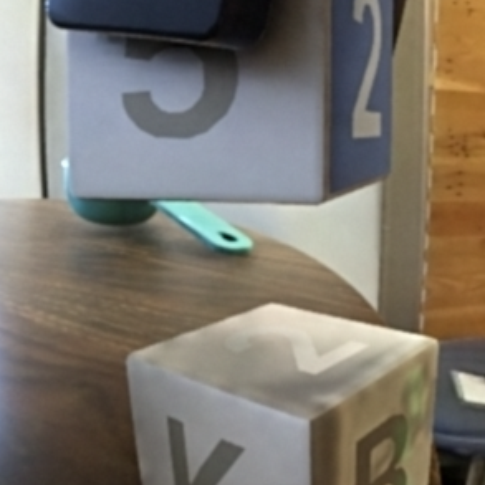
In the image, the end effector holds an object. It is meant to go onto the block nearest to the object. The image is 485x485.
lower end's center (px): (243, 187)
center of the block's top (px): (286, 345)
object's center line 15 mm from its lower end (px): (243, 60)
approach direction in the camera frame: [-0.02, 0.97, 0.25]
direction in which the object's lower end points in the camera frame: [-0.01, 0.97, 0.24]
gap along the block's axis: 20.1 mm
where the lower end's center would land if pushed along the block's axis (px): (247, 348)
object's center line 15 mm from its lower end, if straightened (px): (244, 60)
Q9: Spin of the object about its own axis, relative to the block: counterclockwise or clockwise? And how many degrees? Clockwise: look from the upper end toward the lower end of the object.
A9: counterclockwise, 18°
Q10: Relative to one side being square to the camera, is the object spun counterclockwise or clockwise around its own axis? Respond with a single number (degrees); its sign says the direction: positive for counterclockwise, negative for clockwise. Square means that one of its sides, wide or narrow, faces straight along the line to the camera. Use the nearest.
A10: -25
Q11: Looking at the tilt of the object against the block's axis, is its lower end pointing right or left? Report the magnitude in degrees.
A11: 0°
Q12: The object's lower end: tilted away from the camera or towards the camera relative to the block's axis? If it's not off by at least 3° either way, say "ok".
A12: ok
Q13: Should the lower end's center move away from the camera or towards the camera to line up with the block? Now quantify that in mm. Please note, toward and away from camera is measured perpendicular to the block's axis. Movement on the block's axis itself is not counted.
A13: away, 0.7 mm
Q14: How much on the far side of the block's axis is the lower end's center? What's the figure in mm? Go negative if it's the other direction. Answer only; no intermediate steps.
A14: -0.7
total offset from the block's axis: 5.0 mm
